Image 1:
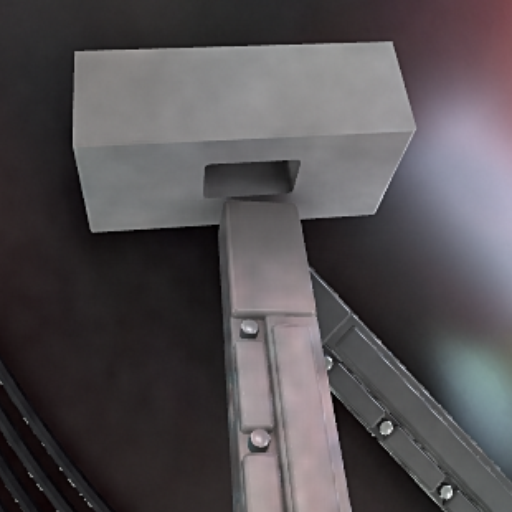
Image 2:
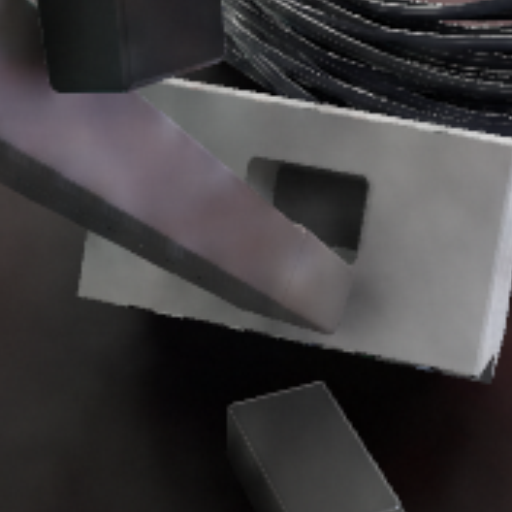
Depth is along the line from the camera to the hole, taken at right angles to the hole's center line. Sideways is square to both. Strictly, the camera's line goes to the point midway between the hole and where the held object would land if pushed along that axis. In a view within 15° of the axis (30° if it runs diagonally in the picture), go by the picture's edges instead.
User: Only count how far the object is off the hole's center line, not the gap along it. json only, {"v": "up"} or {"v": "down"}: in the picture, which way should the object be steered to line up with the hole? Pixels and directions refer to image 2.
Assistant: {"v": "up"}

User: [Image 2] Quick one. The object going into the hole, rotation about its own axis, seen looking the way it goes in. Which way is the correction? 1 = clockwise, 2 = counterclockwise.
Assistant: 2

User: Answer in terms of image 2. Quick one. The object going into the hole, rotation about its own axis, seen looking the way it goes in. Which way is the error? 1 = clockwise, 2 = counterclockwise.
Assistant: 1

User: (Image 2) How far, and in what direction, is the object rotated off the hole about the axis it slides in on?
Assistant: 5 degrees clockwise

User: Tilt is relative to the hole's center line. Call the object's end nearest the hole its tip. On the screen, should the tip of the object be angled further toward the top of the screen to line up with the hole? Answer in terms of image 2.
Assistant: Yes

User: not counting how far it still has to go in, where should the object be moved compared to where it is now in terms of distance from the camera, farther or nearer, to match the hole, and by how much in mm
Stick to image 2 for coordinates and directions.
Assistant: nearer, 4.7 mm

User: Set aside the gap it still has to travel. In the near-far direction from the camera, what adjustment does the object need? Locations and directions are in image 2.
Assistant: Move it nearer the camera.
